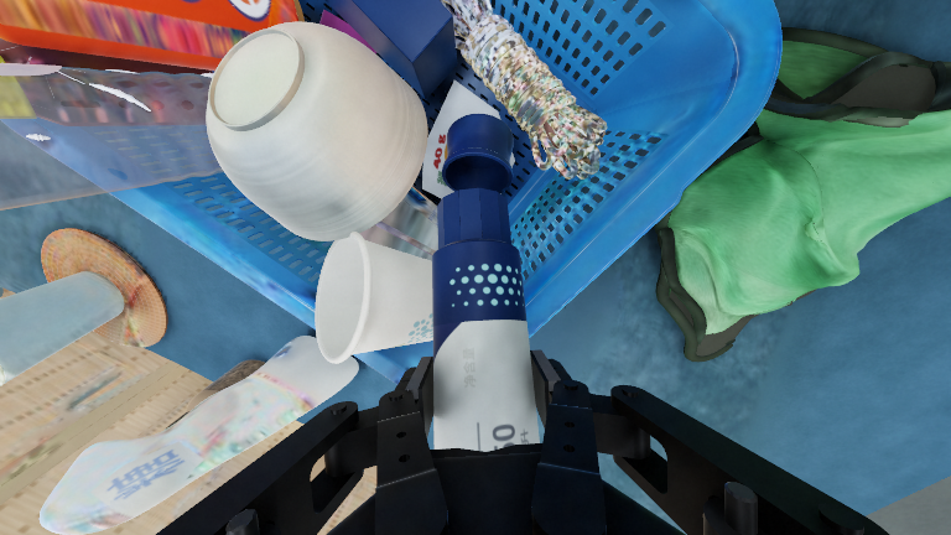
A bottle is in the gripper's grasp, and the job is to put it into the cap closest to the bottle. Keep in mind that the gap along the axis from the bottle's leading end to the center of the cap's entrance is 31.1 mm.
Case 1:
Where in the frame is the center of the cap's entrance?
[477, 178]

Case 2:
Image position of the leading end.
[472, 207]

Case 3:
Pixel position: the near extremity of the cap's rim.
[479, 155]

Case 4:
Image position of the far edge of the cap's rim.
[475, 196]

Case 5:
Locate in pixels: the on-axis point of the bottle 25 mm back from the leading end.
[475, 246]

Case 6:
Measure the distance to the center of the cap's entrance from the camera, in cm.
20.0 cm

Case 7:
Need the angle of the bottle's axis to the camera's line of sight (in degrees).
61

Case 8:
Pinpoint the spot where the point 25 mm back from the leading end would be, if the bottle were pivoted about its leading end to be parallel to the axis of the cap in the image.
[469, 245]

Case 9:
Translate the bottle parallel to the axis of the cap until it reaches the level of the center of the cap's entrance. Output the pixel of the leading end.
[476, 164]

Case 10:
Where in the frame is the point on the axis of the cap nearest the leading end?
[473, 218]

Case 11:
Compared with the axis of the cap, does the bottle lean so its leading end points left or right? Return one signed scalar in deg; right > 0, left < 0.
-7

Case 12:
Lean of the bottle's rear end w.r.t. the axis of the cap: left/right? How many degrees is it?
7 degrees right

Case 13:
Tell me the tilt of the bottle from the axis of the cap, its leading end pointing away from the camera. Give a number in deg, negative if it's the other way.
-3

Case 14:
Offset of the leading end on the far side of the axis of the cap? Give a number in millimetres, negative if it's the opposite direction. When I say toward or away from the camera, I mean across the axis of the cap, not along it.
-13.7

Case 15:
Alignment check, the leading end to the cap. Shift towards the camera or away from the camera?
Away

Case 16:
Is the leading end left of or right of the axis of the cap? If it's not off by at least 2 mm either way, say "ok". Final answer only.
ok
